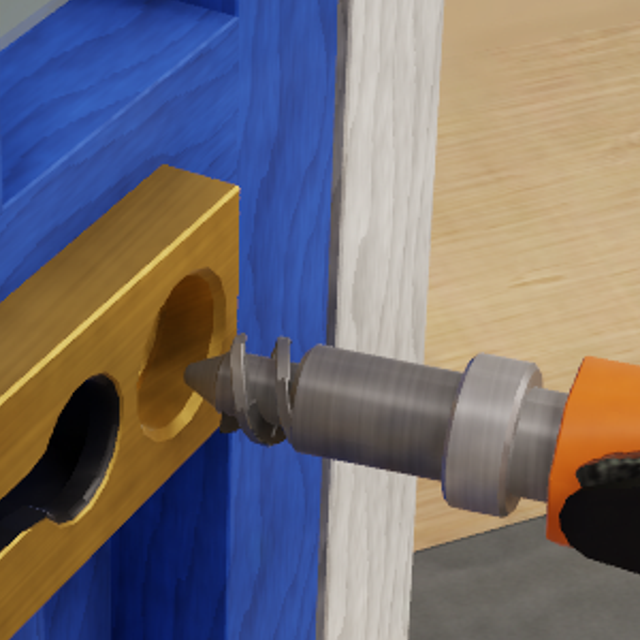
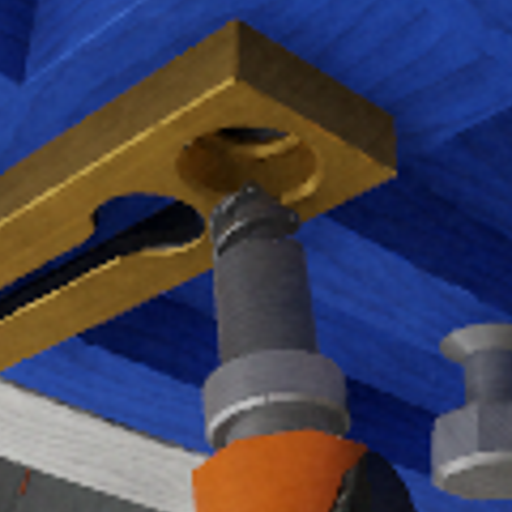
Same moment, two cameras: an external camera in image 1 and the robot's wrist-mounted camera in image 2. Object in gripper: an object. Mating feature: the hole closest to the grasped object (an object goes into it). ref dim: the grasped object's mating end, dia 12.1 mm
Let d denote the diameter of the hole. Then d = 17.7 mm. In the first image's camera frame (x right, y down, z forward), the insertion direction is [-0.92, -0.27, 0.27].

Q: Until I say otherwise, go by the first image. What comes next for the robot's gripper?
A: Swing the object's tail end 6 degrees down in the image and 8 degrees towards the camera, pivoting on its leading end. Then push it straight in.
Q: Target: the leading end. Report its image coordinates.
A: [185, 373]
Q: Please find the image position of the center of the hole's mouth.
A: [179, 353]
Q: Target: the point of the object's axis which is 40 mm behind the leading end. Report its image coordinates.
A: [540, 444]
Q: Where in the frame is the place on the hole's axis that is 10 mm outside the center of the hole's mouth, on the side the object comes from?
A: [260, 378]
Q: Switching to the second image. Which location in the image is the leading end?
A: [250, 183]
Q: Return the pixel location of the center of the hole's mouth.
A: [250, 166]
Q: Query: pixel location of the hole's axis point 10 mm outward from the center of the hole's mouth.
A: [247, 231]
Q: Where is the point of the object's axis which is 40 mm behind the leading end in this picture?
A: [280, 448]
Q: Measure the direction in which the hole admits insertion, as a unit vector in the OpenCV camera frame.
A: [0.00, -0.80, 0.61]
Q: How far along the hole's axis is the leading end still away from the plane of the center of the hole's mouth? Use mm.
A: 2 mm
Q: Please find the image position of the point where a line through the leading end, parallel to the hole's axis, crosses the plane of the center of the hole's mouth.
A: [251, 174]
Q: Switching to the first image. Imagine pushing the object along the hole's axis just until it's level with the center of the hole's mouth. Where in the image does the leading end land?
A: [173, 369]
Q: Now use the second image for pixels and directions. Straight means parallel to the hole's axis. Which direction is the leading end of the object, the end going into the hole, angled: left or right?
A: left
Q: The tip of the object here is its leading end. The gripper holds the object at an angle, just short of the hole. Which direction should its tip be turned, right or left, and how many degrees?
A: Right, 6 degrees
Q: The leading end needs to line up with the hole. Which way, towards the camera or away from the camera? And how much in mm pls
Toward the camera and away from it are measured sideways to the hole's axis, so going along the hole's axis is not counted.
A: towards, 2 mm
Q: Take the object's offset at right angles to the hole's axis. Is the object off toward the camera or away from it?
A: away
